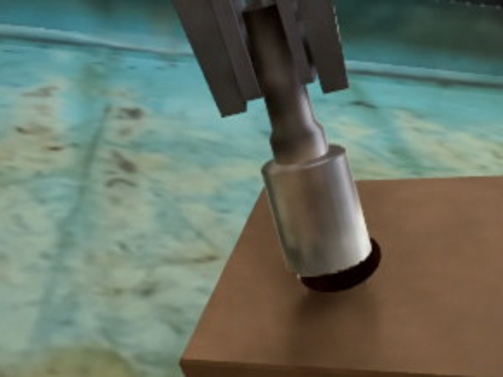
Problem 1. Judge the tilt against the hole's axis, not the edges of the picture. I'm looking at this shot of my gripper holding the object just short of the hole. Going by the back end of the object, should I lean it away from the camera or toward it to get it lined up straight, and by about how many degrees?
Toward the camera, 20.2°
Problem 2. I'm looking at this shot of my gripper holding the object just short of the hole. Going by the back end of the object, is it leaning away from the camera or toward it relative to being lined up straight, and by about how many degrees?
Away from the camera, 20.2°
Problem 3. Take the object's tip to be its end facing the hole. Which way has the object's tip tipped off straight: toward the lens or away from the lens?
Toward the lens, by 20.2°.
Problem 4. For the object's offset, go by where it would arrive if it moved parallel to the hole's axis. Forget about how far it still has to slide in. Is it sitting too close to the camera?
Yes
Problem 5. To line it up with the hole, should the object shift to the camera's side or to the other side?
the other side
